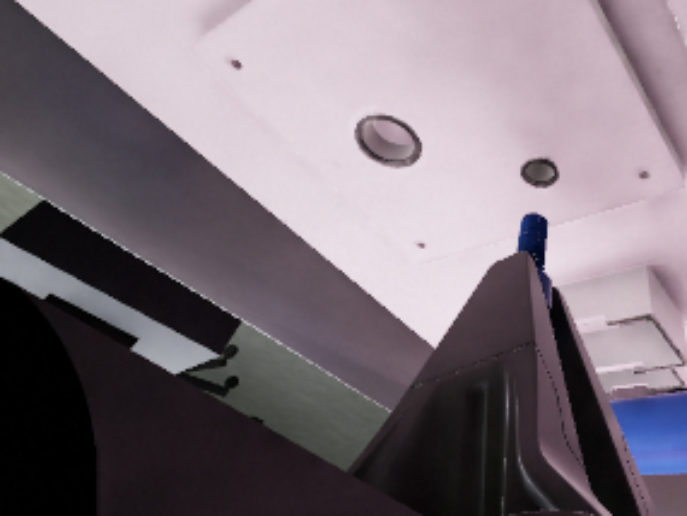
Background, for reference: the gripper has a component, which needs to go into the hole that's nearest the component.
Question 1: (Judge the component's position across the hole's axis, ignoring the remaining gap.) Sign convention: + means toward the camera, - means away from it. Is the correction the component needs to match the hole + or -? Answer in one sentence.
The correction is +.
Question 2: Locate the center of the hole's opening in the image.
(539,173)
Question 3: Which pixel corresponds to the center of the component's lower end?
(534,221)
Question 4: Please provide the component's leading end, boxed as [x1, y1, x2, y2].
[521, 211, 548, 230]
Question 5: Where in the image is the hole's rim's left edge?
(525,171)
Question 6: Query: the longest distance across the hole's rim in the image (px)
28
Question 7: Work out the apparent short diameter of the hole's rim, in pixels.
20
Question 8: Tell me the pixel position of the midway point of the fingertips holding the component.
(521,275)
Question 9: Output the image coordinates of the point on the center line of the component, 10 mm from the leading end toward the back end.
(531,249)
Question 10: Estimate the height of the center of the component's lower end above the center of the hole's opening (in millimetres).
16.8
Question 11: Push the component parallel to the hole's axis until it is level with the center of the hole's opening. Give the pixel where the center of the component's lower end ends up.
(539,181)
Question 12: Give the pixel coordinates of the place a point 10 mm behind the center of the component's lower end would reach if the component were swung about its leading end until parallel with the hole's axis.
(531,249)
